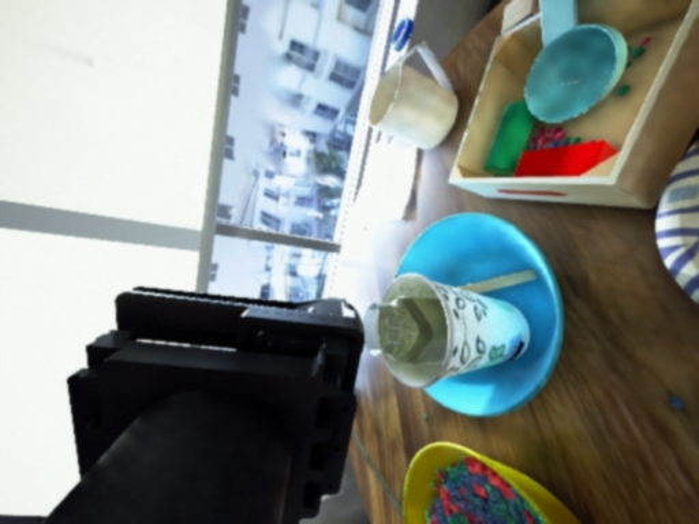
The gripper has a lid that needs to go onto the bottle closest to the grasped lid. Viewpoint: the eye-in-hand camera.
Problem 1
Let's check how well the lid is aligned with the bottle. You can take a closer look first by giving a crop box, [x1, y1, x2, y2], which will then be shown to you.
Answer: [260, 260, 400, 400]
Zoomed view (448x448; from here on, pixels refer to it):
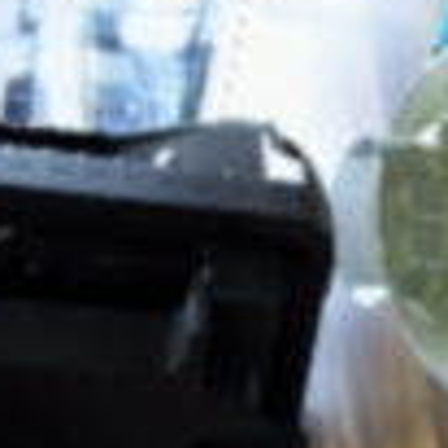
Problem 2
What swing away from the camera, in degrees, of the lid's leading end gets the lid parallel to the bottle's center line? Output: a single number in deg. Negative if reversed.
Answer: -7
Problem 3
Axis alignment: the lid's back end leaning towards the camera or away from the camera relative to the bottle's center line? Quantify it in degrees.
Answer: towards, 7°
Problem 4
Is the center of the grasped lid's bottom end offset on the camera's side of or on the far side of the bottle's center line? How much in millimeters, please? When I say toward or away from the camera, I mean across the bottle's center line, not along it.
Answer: far side, 14.7 mm
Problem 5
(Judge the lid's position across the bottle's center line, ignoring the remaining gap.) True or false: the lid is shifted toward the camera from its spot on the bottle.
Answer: False
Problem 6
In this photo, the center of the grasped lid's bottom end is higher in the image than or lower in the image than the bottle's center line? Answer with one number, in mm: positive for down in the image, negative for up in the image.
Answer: 2.0
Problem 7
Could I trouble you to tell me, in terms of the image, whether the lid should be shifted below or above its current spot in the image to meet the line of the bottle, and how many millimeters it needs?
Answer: Above, 2.0 mm
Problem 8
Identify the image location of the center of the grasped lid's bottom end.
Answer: [279, 226]
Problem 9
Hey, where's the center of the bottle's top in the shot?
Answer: [367, 219]
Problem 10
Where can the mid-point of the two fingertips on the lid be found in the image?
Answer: [235, 214]
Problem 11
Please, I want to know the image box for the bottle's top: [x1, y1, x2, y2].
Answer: [327, 136, 414, 307]
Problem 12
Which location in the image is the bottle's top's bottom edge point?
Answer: [368, 308]
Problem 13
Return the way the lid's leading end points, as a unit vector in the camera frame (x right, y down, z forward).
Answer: [0.83, 0.01, 0.56]
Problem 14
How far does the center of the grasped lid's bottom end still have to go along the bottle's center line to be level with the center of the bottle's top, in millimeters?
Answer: 15.9 mm
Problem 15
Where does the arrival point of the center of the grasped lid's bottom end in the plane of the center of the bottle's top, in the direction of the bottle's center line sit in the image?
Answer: [336, 227]
